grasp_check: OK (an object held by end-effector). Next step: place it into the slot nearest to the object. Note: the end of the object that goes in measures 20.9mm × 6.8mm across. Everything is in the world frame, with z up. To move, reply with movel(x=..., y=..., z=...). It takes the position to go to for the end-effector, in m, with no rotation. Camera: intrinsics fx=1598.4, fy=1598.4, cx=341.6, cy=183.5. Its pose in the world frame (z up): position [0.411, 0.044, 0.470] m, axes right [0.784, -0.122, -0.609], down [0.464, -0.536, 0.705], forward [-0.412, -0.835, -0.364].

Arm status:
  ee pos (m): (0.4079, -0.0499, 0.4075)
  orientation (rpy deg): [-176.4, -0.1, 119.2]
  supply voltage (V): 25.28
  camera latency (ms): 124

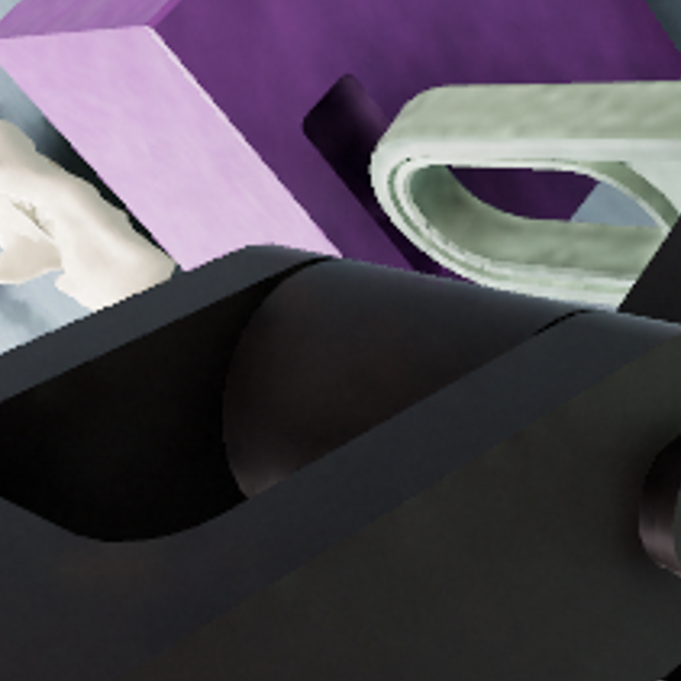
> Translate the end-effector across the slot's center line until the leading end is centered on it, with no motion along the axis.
movel(x=0.4077, y=-0.0496, z=0.4072)
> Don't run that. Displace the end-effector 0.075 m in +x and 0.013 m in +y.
movel(x=0.4829, y=-0.0369, z=0.4075)
